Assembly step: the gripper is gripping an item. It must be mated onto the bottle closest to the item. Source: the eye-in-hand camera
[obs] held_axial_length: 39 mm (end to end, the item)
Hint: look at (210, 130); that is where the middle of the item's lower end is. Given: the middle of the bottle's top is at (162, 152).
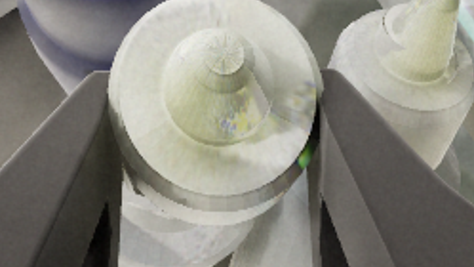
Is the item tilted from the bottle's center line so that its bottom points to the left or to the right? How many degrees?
left, 1°
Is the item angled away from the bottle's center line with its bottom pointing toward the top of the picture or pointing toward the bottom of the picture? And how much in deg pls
down, 3°
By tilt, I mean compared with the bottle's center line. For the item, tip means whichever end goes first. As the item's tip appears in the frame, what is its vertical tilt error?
Tip tilted down
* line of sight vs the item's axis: 10°
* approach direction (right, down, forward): [0.00, 0.29, 0.96]
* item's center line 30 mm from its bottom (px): (213, 72)
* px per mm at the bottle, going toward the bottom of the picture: 6.7
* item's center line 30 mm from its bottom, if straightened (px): (209, 90)
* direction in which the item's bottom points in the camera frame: [-0.01, 0.34, 0.94]
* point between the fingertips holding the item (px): (215, 112)
